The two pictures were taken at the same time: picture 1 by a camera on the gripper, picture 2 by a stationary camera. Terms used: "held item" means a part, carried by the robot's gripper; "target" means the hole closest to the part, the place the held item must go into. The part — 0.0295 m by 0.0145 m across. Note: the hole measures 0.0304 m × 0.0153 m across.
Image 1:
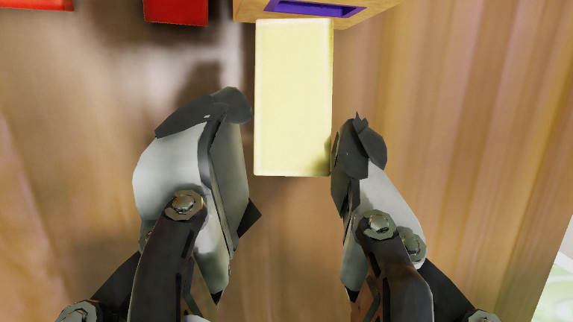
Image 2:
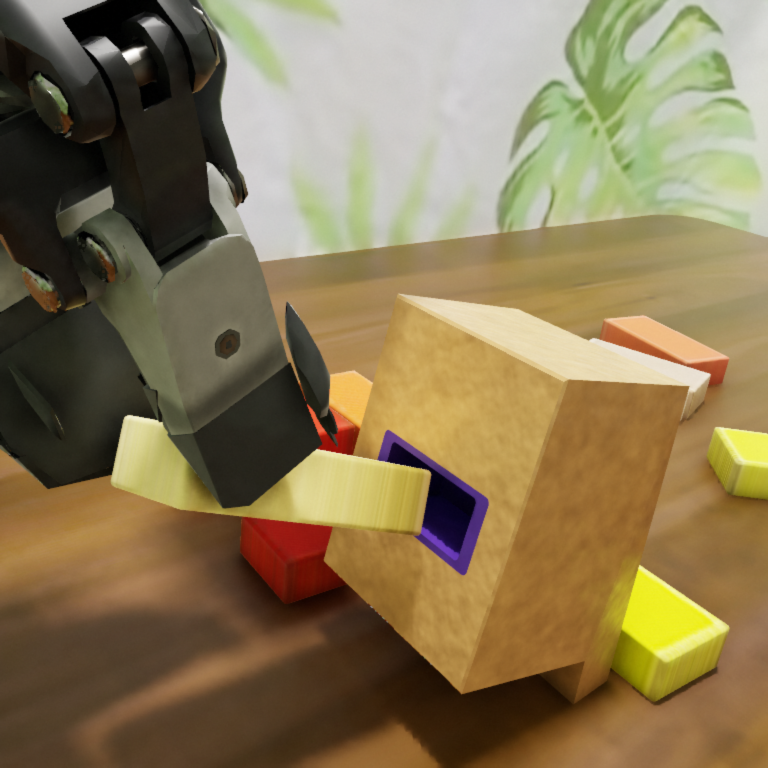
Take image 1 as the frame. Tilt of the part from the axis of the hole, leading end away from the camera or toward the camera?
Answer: away
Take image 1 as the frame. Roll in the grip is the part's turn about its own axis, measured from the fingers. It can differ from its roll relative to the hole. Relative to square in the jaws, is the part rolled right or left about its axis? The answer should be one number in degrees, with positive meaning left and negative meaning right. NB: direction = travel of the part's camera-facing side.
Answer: 3
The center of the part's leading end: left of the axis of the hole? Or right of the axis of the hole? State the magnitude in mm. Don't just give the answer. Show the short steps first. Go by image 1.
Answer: Leading end at [295, 24], hole at [313, 9]
Gap along the axis ≈ 5.9 mm
Pushed straight in, it lands at [295, 8]
Its miss has a component of 18.0 px left
Scale that way ≈ 2.55 px/mm
Offset = 18.0 / 2.55 = 7.1 mm
Answer: left, 7.1 mm
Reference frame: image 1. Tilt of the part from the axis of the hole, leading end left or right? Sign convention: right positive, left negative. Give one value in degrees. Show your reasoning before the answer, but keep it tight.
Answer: Leading end at [295, 24]
50 mm back along its center line: [292, 150]
If it were straight, that would be at [292, 149]
The difference has a component of 1.3 px right
At about 2.42 px/mm, that's 1.3 / 2.42 = 0.5 mm
Its rear end leans asin(0.5 / 50) = 1° that way, so its leading end points left
Answer: -1
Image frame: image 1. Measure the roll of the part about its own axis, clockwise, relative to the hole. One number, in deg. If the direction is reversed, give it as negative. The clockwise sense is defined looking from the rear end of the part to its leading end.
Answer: -19
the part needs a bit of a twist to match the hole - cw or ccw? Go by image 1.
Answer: cw
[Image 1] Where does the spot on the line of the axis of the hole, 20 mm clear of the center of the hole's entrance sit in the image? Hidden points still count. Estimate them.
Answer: [311, 62]
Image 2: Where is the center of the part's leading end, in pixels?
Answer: [384, 493]
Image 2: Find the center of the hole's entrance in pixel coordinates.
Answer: [423, 498]
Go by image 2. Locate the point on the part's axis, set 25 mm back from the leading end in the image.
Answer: [297, 480]
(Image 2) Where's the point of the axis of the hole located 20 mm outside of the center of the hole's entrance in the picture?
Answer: [354, 503]
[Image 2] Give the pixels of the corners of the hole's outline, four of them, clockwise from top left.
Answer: [393, 440], [476, 499], [456, 562], [376, 497]
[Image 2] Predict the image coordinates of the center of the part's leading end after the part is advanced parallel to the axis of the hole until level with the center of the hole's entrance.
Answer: [403, 492]
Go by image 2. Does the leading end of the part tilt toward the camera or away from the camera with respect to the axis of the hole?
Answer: away
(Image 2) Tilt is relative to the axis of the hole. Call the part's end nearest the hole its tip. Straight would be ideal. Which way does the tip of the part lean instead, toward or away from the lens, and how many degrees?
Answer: Away from the lens, 3°
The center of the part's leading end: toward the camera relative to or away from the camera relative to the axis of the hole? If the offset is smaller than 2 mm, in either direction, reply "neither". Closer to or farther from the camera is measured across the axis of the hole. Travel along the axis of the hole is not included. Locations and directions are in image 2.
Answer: away
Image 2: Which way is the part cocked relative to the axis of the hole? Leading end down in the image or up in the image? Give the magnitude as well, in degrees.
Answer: down, 9°
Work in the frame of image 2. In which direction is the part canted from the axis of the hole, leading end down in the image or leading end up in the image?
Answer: down
